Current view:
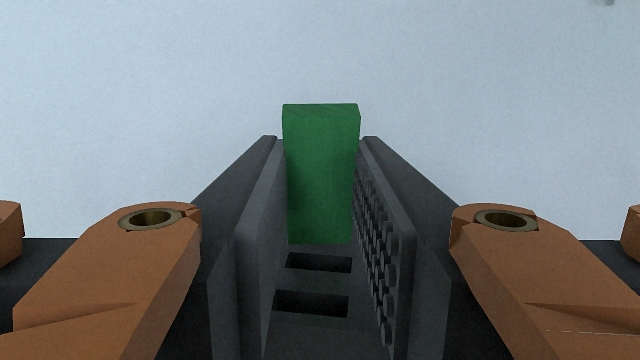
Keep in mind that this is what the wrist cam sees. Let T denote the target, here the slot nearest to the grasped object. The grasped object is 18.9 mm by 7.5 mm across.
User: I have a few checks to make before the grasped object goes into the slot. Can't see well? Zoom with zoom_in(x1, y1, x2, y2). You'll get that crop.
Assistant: zoom_in(150, 0, 450, 300)
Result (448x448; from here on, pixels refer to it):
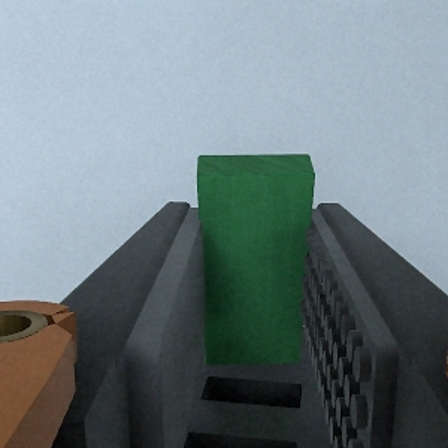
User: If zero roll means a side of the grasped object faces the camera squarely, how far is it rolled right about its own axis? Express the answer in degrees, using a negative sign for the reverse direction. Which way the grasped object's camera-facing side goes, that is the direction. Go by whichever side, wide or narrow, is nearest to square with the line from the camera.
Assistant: +3.3
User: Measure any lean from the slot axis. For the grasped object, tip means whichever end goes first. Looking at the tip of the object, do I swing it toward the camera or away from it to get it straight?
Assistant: Toward
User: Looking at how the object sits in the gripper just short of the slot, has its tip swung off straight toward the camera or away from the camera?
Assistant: Its tip has swung 12.0° away from the camera.
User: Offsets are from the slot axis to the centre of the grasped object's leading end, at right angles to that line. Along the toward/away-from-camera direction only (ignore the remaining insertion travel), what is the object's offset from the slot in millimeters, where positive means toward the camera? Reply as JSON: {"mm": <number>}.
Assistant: {"mm": -6}
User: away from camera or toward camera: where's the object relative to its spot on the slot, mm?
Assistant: away from camera, 6 mm
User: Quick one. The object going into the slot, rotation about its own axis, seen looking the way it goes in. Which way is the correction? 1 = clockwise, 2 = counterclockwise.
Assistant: 1
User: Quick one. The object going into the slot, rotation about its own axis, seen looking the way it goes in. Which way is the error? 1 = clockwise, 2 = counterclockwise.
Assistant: 2
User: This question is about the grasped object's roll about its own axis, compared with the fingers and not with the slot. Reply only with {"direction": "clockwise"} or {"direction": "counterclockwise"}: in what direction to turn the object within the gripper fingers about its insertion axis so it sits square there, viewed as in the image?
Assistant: {"direction": "clockwise"}
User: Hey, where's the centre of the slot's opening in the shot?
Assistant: (252,391)
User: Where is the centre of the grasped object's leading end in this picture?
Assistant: (251,352)
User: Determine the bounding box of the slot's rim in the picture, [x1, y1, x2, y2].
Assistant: [199, 376, 302, 408]
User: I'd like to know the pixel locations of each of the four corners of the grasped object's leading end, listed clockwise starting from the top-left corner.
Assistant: (205,340), (296,338), (300,364), (205,366)
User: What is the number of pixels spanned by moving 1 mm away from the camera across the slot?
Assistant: 3.0
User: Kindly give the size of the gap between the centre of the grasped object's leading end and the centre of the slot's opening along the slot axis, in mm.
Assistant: 5
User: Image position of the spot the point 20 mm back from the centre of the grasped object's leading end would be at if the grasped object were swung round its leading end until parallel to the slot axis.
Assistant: (253,262)
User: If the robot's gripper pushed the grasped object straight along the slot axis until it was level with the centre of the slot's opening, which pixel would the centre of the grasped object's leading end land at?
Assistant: (251,374)
